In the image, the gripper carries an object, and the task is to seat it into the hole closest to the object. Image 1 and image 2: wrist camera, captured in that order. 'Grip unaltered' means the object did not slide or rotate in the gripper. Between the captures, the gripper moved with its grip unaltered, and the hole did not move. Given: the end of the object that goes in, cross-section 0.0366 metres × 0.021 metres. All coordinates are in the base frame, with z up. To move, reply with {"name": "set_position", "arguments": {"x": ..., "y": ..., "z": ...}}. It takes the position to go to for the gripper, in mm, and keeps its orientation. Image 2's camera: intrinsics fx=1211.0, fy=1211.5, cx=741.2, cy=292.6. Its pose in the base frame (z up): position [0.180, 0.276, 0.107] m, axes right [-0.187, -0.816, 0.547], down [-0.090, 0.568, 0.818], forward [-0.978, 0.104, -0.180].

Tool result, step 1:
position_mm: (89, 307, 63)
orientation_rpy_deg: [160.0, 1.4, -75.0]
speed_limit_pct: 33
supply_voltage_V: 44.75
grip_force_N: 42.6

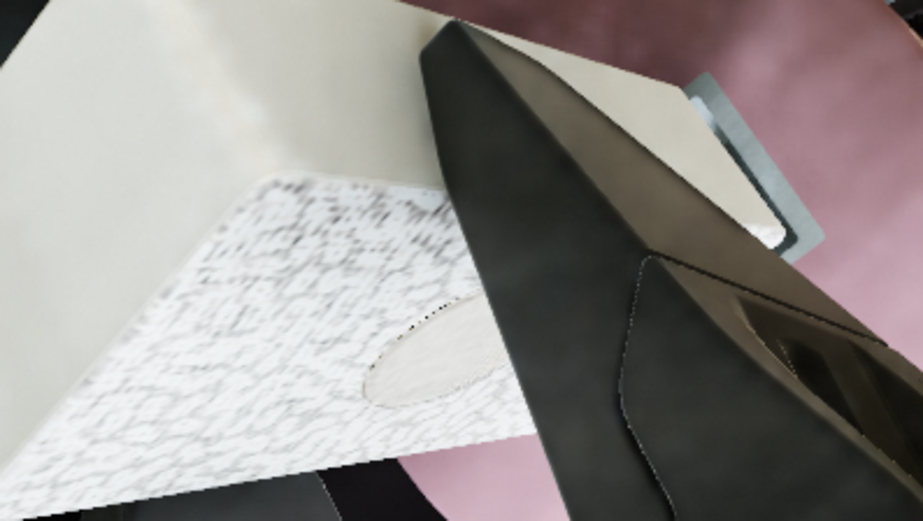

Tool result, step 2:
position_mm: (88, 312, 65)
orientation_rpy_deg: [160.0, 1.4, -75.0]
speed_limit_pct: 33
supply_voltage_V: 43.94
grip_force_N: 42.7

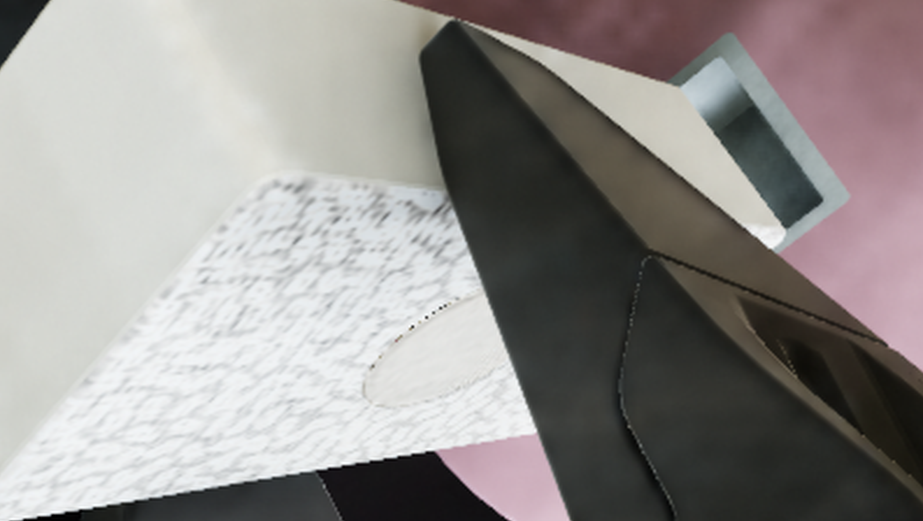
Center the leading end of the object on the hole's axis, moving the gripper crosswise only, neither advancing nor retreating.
{"name": "set_position", "arguments": {"x": 88, "y": 310, "z": 60}}
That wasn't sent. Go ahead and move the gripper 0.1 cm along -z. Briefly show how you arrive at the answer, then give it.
Now at (88, 312, 65)
Move by (0, 0, -1)
x: 88 + 0 = 88
y: 312 + 0 = 312
z: 65 - 1 = 64
Answer: {"name": "set_position", "arguments": {"x": 88, "y": 312, "z": 64}}
